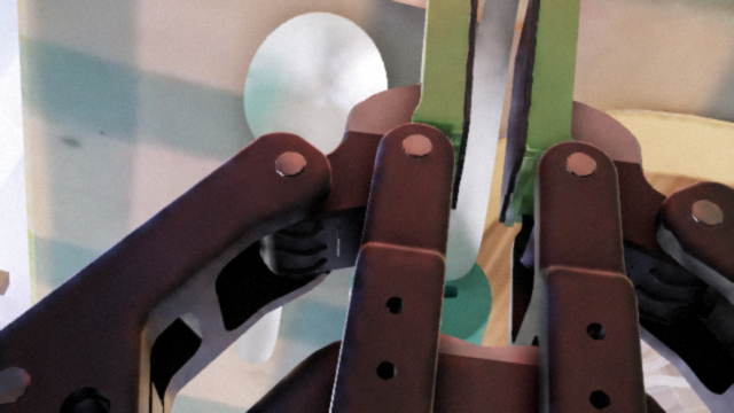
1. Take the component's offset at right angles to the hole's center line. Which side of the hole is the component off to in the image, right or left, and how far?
Right, 5.0 mm
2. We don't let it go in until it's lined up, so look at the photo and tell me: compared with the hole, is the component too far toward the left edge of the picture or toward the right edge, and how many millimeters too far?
Toward the right edge, 5.0 mm
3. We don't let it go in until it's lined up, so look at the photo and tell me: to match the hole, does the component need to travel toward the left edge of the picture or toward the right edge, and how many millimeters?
Toward the left edge, 5.0 mm
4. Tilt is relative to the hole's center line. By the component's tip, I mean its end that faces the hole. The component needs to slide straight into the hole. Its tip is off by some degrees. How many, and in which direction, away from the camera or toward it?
5 degrees, away from the camera.
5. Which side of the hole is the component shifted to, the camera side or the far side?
The far side, 4.1 mm.
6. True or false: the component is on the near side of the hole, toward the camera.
False
